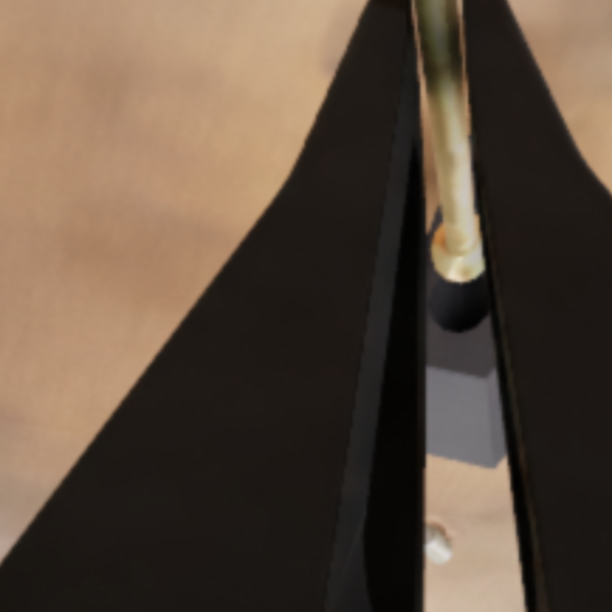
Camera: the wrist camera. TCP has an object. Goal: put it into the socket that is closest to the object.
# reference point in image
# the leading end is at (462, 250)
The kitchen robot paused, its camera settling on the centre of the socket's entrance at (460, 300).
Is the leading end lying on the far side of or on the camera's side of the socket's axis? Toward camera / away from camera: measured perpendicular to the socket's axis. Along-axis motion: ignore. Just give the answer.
camera's side

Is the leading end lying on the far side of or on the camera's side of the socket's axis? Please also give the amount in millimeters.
camera's side, 4 mm

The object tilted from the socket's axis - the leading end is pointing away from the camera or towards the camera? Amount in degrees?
away, 13°

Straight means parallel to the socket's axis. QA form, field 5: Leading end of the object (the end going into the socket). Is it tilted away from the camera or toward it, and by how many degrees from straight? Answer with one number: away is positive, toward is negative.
13°

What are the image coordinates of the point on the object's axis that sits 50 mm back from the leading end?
(445, 94)

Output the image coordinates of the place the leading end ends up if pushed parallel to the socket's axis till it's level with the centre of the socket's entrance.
(469, 322)
